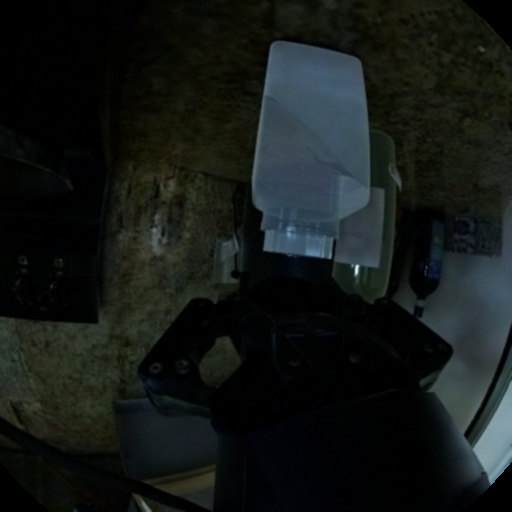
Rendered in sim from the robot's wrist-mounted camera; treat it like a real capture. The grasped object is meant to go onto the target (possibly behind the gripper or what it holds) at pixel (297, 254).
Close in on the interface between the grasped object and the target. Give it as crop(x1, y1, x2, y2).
crop(210, 200, 380, 370)
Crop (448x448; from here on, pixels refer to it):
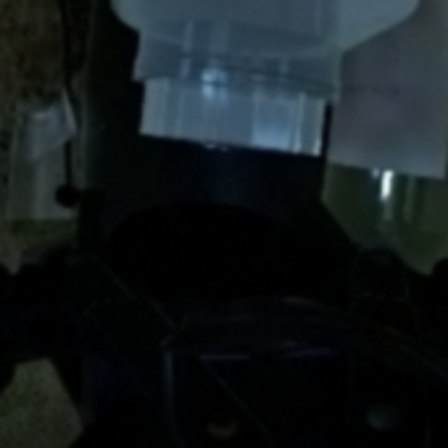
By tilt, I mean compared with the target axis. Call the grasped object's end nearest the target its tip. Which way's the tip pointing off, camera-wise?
Toward the camera.
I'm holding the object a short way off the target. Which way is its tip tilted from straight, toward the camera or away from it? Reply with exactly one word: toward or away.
toward
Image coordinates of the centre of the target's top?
[230, 143]
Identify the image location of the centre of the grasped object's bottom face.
[209, 251]
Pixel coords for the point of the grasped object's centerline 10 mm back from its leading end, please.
[205, 282]
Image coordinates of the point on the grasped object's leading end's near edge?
[199, 319]
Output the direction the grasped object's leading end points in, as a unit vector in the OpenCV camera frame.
[0.02, -0.91, -0.40]
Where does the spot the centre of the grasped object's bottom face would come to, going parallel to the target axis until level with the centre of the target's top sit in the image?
[223, 143]
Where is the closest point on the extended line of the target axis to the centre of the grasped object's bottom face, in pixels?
[216, 245]
